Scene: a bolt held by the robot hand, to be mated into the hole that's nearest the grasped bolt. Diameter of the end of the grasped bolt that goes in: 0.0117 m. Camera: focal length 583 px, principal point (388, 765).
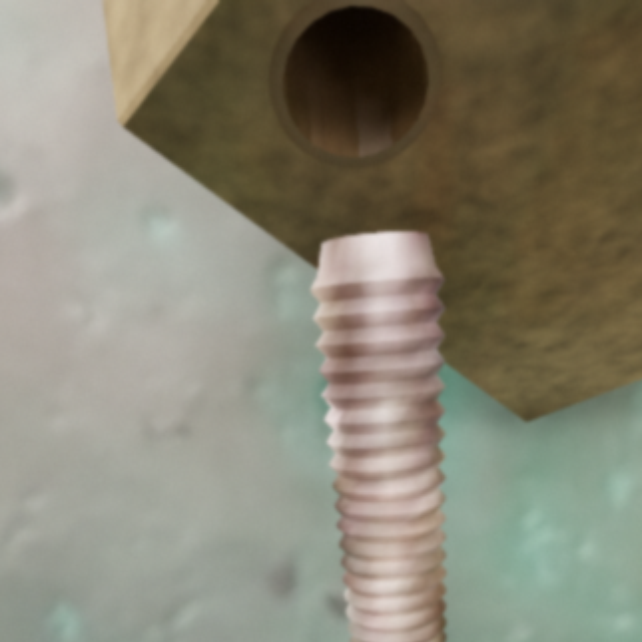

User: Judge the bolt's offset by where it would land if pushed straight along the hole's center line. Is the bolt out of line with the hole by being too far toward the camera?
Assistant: Yes

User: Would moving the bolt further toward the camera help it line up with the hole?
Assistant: No

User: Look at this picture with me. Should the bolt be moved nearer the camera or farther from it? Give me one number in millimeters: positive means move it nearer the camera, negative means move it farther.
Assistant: -3.5 mm

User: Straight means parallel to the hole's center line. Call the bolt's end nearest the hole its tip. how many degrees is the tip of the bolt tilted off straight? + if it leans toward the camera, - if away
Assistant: +30°
